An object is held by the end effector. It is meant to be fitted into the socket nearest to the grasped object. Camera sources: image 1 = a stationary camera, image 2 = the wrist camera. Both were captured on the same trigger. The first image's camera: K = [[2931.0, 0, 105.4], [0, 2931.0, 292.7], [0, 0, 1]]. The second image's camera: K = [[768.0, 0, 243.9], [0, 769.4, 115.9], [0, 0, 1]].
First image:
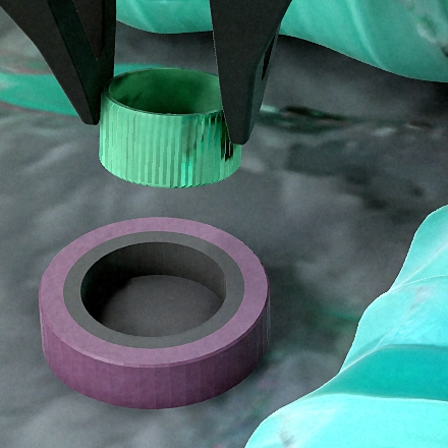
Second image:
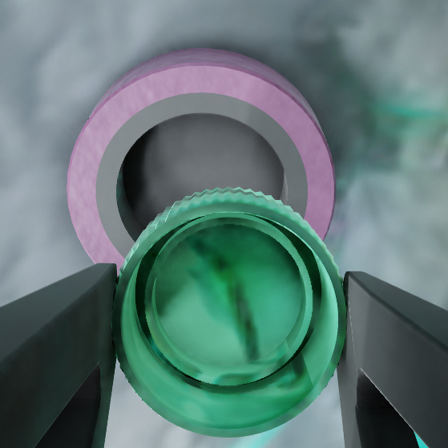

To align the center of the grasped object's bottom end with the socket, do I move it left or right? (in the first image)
Left

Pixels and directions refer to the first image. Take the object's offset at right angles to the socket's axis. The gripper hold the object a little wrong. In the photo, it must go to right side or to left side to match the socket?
Left side

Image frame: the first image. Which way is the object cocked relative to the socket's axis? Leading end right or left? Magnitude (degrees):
4.1 degrees left

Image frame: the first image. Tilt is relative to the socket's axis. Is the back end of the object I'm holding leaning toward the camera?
No.

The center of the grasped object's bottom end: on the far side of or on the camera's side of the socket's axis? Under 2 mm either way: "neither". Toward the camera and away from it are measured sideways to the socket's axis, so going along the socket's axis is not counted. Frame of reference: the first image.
neither

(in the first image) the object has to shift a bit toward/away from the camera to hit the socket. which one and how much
away, 1.2 mm

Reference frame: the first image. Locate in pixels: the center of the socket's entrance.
(153, 288)

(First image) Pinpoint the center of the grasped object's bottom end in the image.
(169, 162)

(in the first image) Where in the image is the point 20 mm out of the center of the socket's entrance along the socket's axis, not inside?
(150, 221)

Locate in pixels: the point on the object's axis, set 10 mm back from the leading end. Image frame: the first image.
(171, 120)

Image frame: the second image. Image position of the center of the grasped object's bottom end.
(228, 290)

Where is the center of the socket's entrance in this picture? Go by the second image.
(202, 195)

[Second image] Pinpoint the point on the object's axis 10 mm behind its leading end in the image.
(229, 306)

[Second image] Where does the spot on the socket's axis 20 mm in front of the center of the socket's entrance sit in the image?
(199, 239)

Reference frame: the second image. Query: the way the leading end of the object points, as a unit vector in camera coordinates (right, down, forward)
[-0.03, -0.01, 1.00]

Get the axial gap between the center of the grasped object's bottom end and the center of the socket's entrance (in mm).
37.5

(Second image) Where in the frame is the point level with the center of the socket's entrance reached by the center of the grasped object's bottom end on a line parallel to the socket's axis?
(227, 195)

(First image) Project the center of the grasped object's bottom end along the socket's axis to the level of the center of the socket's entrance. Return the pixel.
(175, 291)
